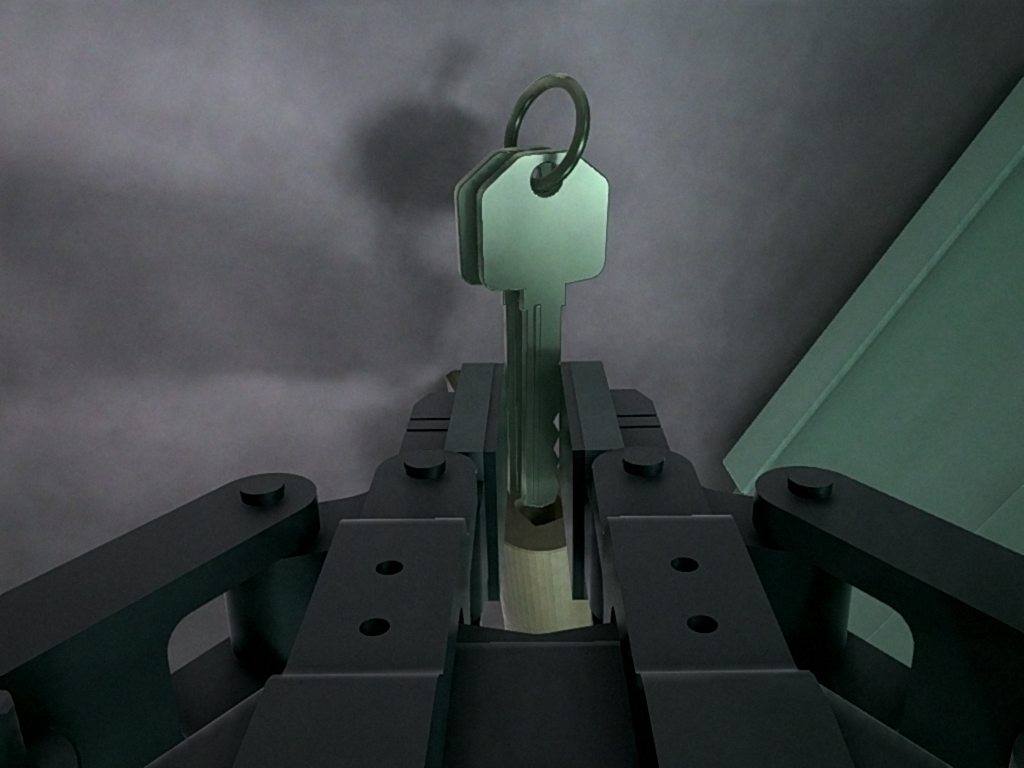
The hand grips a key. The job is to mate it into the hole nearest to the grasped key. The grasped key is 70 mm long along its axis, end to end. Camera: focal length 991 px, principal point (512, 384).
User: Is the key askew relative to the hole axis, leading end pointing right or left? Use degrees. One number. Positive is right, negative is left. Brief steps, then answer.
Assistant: Leading end at (531, 499)
50 mm back along its center line: (531, 216)
If it were straight, that would be at (505, 261)
The difference has a component of 31.1 px right
At about 7.01 px/mm, that's 31.1 / 7.01 = 4.4 mm
Its rear end leans asin(4.4 / 50) = 5° that way, so its leading end points left
Final answer: -5

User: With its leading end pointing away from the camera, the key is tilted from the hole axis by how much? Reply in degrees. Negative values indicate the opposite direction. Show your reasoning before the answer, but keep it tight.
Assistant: If it were straight, the key would be seen about 41° from end-on
It's seen about 56° from end-on
Its rear end leans 56 - 41 = 15° farther from the camera, so its leading end points closer to the camera
Final answer: -15

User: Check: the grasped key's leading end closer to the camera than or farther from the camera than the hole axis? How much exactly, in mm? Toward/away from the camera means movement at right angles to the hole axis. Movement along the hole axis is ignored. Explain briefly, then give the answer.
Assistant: Leading end at (531, 499), hole at (542, 507)
Gap along the axis ≈ 2.1 mm
Pushed straight in, it lands at (532, 507)
Its miss has a component of 0.7 px farther from the camera
Scale that way ≈ 4.47 px/mm
Offset = 0.7 / 4.47 = 0.2 mm
Final answer: farther, 0.2 mm

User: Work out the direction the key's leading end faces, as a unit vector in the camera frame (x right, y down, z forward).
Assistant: [0.01, 0.89, 0.45]

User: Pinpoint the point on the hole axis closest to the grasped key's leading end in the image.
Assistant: (542, 499)
